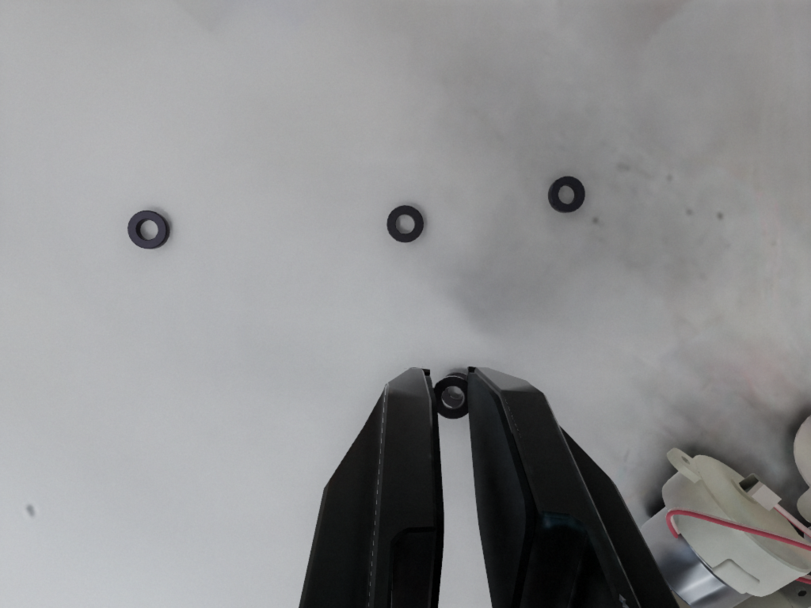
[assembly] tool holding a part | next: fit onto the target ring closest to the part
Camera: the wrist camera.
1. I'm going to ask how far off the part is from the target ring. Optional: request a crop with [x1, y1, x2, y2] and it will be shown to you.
[380, 310, 490, 420]
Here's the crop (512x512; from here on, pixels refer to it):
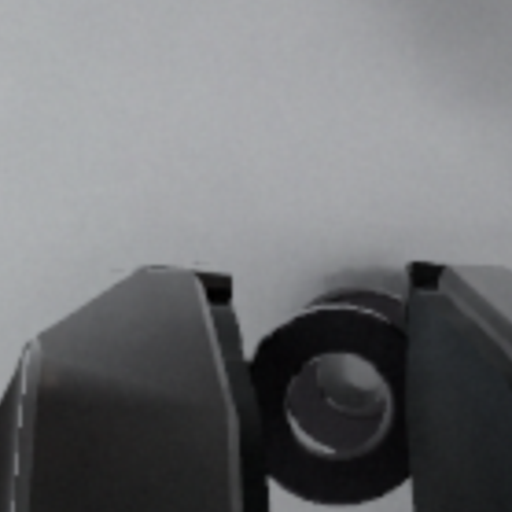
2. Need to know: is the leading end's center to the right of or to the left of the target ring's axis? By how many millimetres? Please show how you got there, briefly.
Leading end at (335,401), target ring at (363,374)
Gap along the axis ≈ 17.6 mm
Pushed straight on, it lands at (282,318)
Its miss has a component of 81.3 px to the left
Scale that way ≈ 17.41 px/mm
Offset = 81.3 / 17.41 = 4.7 mm
So: Left, 4.7 mm
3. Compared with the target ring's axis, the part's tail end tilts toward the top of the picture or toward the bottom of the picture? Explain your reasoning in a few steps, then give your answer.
Leading end at (335,401)
10 mm back along its center line: (354,433)
If it were straight, that would be at (374,461)
The difference has a component of 27.2 px toward the top of the picture
At about 22.15 px/mm, that's 27.2 / 22.15 = 1.2 mm
Its tail end leans asin(1.2 / 10) = 7° that way, so its leading end points toward the bottom of the picture
So: Up
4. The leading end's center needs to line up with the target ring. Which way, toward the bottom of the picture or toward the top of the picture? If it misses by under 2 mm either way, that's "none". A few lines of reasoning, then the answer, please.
Leading end at (335,401), target ring at (363,374)
Gap along the axis ≈ 17.6 mm
Pushed straight on, it lands at (282,318)
Its miss has a component of 57.2 px toward the top of the picture
Scale that way ≈ 17.31 px/mm
Offset = 57.2 / 17.31 = 3.3 mm
So: Down
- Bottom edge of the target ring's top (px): (362,456)
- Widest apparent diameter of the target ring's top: 167 px
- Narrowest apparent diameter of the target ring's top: 161 px
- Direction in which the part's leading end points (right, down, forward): [0.01, 0.05, 1.00]
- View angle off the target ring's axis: 18°
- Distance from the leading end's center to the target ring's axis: 5.7 mm
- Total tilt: 9°
